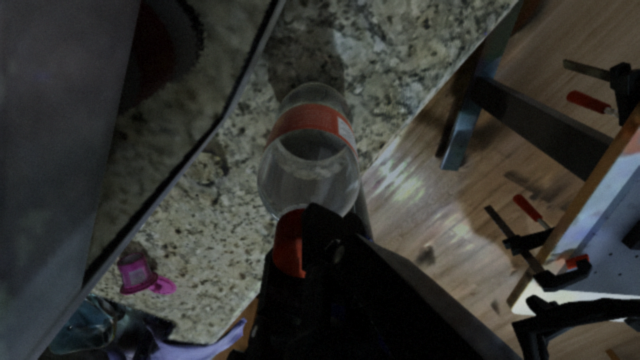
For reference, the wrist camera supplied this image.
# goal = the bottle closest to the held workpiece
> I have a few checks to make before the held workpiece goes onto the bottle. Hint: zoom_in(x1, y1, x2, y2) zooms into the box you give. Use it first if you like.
zoom_in(220, 160, 350, 290)
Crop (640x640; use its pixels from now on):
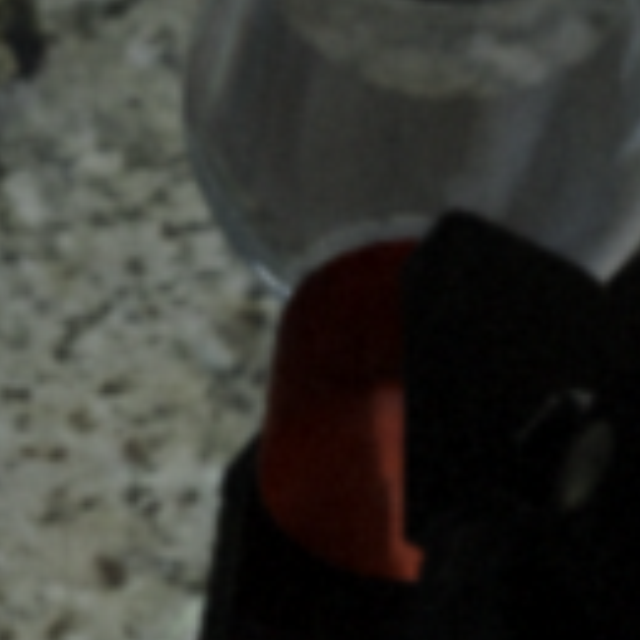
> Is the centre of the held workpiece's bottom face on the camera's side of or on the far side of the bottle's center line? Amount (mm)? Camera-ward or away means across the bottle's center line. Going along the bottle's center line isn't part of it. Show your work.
Leading end at (416, 346), bottle at (413, 347)
Gap along the axis ≈ 2.2 mm
Pushed straight on, it lands at (417, 333)
Its miss has a component of 14.5 px towards the camera
Scale that way ≈ 6.97 px/mm
Offset = 14.5 / 6.97 = 2.1 mm
So: Camera's side, 2.1 mm
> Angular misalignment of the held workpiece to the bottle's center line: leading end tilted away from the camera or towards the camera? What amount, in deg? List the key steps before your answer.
If it were straight, the held workpiece would be seen about 42° from end-on
It's seen about 43° from end-on
Its tail end leans 43 - 42 = 1° away from the camera, so its leading end points towards the camera
So: Towards, 1°
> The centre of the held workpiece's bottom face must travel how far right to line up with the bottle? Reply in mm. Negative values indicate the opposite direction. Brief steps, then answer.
Leading end at (416, 346), bottle at (413, 347)
Gap along the axis ≈ 2.2 mm
Pushed straight on, it lands at (417, 333)
Its miss has a component of 2.3 px right
Scale that way ≈ 9.2 px/mm
Offset = 2.3 / 9.2 = 0.2 mm
So: -0.2
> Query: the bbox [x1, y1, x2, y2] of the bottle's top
[262, 227, 564, 455]
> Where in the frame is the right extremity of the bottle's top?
(564, 361)
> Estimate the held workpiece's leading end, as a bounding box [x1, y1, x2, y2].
[275, 239, 555, 444]
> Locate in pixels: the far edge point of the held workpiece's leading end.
(406, 445)
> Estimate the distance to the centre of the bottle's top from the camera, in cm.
16.0 cm
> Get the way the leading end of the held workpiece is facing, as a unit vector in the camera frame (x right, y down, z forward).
[-0.01, -0.55, 0.84]
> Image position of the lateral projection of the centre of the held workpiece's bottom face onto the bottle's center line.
(412, 361)
